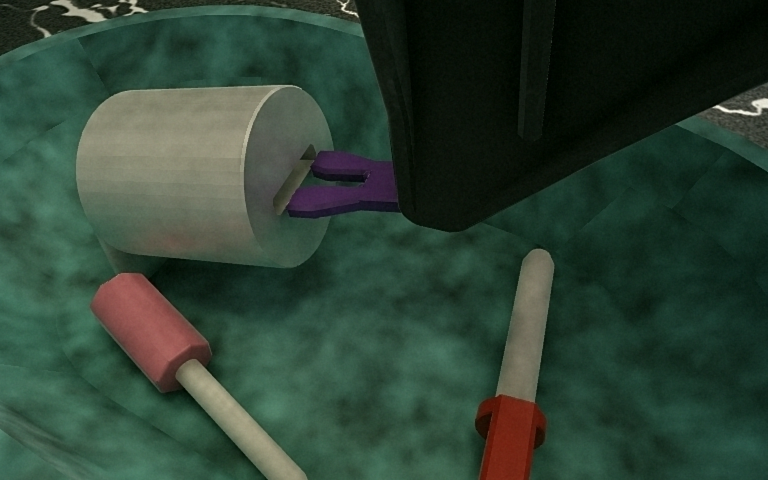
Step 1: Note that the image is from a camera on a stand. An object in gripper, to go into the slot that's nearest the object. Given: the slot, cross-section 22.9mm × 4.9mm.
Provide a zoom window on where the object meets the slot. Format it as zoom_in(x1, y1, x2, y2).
zoom_in(220, 60, 440, 280)
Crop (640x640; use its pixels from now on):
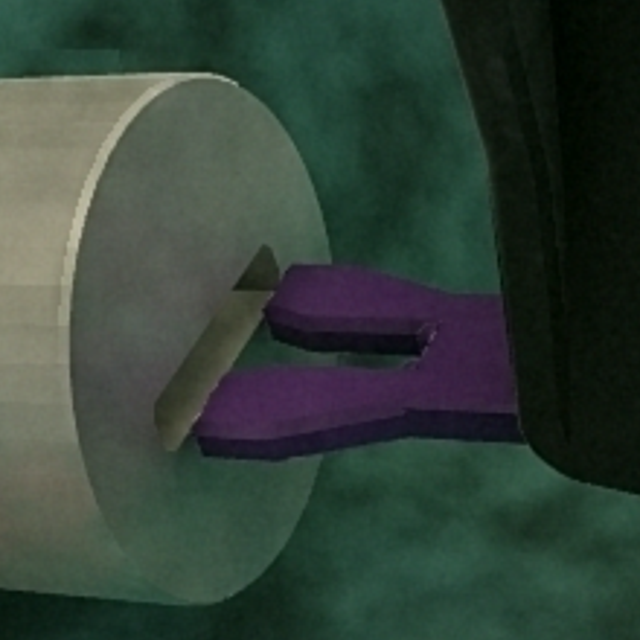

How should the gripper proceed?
Move the object 1 mm up in the image and 3 mm closer to the camera. Then slide it straight in.
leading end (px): (243,356)
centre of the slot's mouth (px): (220,343)
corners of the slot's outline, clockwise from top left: (267,236), (284,284), (170,460), (149,411)
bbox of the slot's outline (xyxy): [149, 236, 284, 460]
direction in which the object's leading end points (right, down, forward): [-0.93, -0.07, 0.35]
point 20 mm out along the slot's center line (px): (448,350)
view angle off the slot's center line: 60 degrees

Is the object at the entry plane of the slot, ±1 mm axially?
yes
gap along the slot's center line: 1 mm
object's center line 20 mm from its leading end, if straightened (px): (468,364)
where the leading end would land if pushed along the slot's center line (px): (237,356)
